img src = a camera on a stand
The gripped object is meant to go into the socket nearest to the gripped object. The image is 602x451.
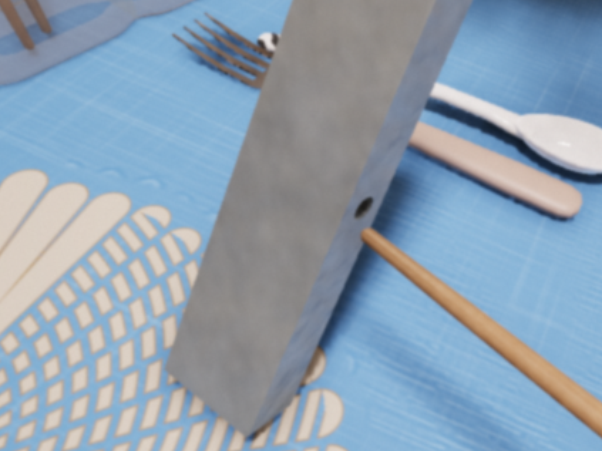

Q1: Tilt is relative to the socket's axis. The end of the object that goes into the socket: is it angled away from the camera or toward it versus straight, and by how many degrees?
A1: Away from the camera, 8°
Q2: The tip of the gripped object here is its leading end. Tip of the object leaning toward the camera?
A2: No
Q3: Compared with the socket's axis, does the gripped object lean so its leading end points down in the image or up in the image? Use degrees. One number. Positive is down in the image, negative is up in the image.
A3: -3
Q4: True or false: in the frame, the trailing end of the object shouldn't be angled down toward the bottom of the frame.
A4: True
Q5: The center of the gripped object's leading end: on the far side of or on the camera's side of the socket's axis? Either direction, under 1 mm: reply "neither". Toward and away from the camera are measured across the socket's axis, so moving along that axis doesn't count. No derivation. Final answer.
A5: camera's side
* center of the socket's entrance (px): [363, 208]
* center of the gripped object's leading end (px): [364, 232]
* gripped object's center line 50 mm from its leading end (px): [528, 362]
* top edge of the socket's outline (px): [371, 197]
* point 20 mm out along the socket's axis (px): [428, 252]
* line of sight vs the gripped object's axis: 60 deg
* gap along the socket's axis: 4.6 mm
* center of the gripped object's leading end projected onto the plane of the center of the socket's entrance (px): [349, 222]
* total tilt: 9 deg
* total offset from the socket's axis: 5.2 mm
